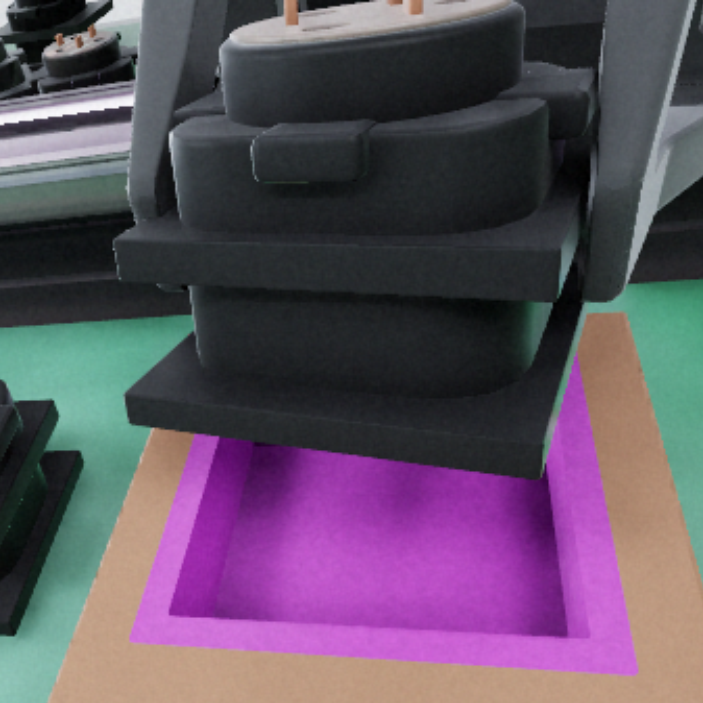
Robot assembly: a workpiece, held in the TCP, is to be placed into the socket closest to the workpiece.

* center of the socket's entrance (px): [376, 475]
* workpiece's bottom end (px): [376, 354]
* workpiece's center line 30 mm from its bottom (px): [367, 77]
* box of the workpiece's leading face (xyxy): [126, 278, 593, 482]
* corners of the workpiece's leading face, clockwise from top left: [126, 425], [279, 278], [593, 292], [540, 482]
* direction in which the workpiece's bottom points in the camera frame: [0.14, 0.87, 0.47]
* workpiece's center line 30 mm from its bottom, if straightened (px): [353, 93]
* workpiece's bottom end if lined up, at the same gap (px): [365, 362]
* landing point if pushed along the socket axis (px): [385, 467]
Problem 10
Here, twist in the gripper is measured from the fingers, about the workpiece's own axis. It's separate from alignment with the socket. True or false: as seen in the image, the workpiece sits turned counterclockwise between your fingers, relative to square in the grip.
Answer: False
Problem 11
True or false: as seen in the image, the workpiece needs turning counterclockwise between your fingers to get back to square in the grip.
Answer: True
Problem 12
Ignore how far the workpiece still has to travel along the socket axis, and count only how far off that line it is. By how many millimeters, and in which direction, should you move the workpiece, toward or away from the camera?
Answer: 1.5 mm toward the camera
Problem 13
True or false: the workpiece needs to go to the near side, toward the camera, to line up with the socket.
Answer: True
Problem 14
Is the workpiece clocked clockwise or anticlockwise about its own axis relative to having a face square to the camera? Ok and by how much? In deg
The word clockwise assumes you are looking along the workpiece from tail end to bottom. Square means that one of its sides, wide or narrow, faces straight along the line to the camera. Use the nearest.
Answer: clockwise, 17.0°
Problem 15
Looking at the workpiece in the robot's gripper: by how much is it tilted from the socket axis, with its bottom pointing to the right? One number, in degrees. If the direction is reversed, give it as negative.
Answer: -2.9
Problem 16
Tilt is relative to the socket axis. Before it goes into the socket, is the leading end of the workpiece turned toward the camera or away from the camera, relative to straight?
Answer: toward
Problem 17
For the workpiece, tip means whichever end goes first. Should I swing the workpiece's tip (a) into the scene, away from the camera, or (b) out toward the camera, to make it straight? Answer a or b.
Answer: a
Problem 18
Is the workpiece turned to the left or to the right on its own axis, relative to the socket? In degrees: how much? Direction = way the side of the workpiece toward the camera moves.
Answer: left, 12.6°
